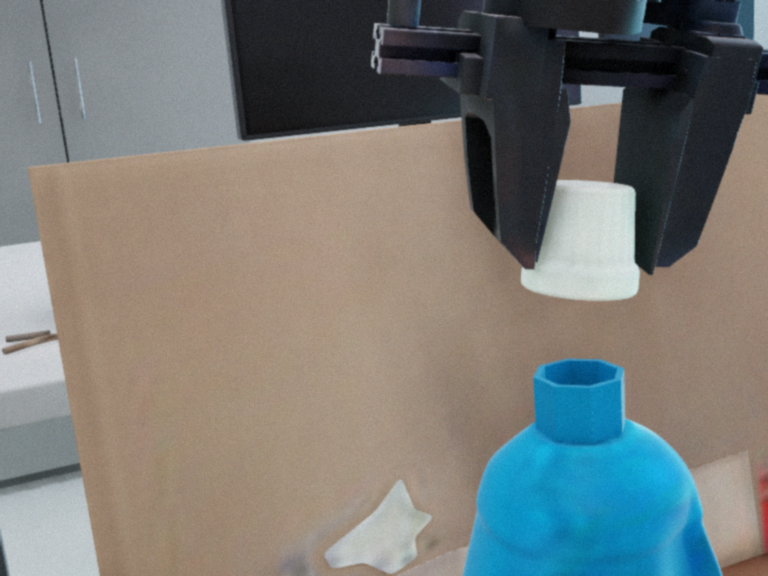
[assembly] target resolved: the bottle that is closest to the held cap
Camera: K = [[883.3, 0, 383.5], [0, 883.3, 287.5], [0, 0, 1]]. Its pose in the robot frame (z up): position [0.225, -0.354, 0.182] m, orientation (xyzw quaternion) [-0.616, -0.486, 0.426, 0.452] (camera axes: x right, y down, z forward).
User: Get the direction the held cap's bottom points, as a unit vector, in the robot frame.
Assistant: [0.00, -0.13, -0.99]
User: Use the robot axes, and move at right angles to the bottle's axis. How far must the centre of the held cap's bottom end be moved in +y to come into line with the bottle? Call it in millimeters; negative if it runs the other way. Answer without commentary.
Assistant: -2
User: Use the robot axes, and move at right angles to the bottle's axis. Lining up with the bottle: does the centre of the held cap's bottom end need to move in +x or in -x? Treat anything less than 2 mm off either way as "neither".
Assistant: +x
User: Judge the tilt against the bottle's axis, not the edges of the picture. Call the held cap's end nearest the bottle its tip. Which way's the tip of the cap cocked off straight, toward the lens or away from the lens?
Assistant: Toward
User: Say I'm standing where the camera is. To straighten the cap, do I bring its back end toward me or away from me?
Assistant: Toward
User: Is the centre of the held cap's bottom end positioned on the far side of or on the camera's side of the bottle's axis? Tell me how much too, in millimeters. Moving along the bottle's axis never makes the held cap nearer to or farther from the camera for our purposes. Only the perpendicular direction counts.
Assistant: far side, 5 mm
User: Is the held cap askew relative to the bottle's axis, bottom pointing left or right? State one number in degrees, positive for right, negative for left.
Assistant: -6.7
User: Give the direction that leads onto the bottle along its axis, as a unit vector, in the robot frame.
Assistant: [0.00, 0.00, -1.00]
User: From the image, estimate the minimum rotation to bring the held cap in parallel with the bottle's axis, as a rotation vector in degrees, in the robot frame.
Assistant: [7, 0, 0]
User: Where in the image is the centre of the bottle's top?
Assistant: (578, 372)
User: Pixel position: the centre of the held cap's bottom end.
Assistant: (578, 289)
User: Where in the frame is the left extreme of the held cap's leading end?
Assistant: (520, 284)
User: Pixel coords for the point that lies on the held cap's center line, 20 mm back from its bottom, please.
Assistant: (585, 201)
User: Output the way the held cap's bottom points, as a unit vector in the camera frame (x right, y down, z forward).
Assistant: [-0.04, 0.98, 0.21]
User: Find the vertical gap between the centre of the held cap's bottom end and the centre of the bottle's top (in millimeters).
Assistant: 18 mm
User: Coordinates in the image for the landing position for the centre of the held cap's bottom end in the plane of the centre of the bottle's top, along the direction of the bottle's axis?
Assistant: (581, 365)
